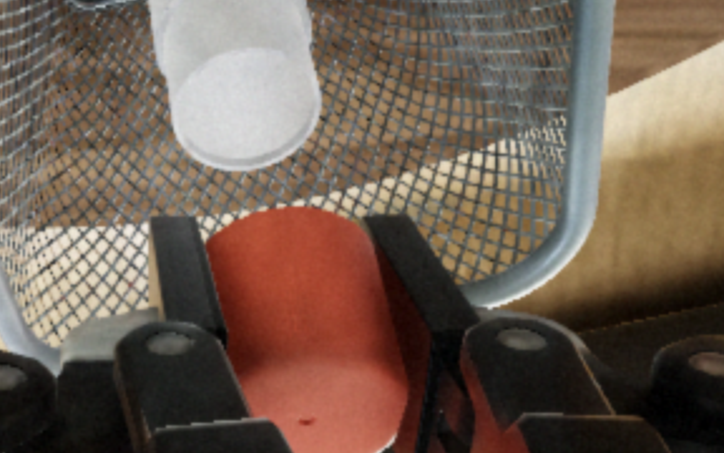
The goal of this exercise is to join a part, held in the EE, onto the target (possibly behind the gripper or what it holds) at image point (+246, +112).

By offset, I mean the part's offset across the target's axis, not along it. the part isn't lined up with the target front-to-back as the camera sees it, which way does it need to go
forward, toward the camera
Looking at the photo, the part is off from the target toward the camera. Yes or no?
No
